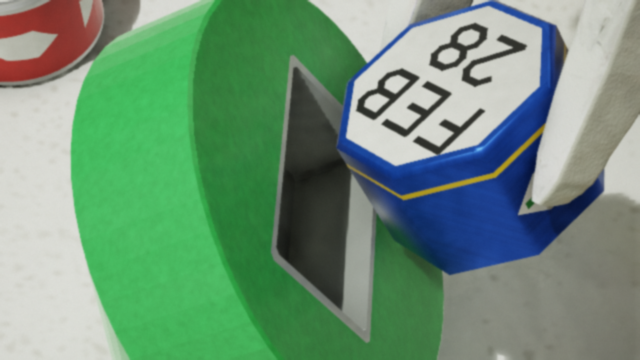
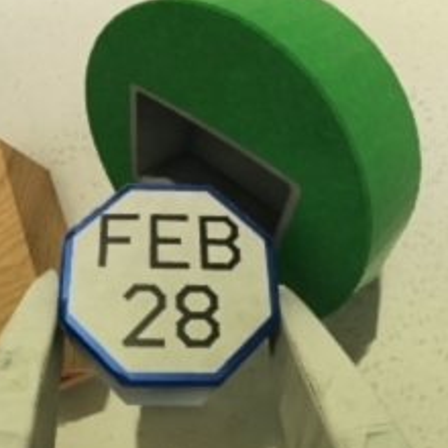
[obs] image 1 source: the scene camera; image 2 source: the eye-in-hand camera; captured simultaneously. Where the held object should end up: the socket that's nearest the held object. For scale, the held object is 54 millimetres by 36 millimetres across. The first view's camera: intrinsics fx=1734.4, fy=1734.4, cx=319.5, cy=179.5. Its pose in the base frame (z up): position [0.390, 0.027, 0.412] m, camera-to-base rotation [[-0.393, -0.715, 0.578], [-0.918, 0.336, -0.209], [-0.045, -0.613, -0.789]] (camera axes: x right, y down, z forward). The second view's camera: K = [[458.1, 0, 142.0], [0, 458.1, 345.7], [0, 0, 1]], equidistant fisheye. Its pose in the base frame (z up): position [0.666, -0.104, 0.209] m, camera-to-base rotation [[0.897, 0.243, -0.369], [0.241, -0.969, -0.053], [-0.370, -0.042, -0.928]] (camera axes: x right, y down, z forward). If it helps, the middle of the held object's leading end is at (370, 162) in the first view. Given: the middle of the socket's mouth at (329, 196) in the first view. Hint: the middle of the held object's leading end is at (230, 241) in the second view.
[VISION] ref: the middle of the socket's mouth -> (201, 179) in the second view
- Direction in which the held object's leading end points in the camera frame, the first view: [-0.89, 0.23, 0.38]

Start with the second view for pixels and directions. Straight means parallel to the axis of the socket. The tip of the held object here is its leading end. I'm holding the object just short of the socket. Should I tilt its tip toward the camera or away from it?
Away from the camera.

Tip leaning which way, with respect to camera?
Toward the camera.
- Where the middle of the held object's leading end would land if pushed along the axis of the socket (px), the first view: (358, 167)

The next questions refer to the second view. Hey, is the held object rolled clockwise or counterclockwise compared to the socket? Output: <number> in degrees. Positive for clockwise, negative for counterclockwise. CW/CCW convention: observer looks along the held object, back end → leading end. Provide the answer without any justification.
7

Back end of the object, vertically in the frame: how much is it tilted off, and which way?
3°, down

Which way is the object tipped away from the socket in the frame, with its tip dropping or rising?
rising
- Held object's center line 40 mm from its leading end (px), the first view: (524, 123)
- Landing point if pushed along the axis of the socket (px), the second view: (238, 234)
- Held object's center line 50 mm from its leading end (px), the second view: (106, 356)
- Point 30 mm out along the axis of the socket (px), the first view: (439, 158)

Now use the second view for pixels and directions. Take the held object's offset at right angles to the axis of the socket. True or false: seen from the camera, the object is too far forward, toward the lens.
False

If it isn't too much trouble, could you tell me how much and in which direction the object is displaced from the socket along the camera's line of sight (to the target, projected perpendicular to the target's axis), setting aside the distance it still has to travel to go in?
2 mm away from the camera
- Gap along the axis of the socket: 4 mm
